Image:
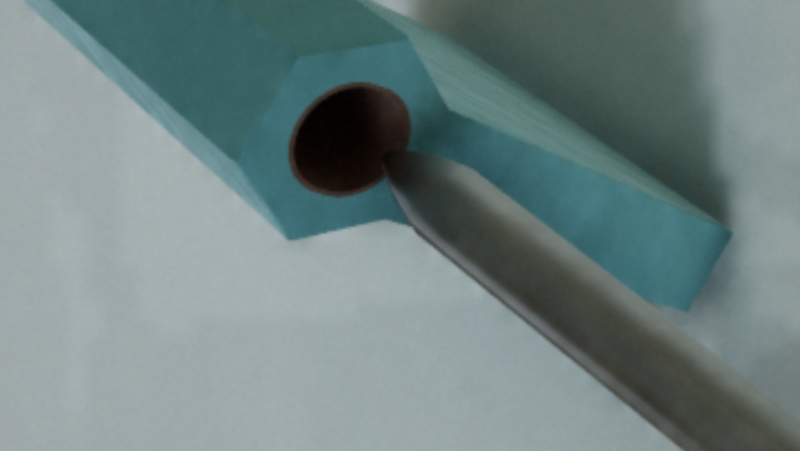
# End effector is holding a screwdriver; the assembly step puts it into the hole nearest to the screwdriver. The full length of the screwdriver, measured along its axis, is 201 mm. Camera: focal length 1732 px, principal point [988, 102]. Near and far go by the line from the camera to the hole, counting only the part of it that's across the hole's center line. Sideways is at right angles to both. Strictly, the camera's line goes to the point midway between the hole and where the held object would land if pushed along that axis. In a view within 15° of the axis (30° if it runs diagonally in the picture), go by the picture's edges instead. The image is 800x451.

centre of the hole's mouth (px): [351, 140]
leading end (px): [390, 157]
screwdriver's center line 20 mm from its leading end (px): [548, 285]
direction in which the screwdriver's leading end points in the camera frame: [-0.74, -0.43, 0.52]
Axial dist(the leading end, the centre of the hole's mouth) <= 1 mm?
yes
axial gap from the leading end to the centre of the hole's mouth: 0.5 mm
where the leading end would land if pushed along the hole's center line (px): [387, 155]
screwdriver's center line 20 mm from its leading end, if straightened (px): [538, 274]
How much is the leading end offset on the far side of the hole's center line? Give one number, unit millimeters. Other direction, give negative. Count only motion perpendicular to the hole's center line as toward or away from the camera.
3.5
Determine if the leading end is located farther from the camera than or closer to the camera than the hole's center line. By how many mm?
3.5 mm farther
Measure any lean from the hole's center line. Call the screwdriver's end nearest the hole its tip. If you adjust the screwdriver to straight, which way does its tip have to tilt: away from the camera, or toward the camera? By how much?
Away from the camera, 4 degrees
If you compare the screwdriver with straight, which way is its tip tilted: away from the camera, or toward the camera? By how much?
Toward the camera, 4 degrees
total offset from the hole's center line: 3.6 mm
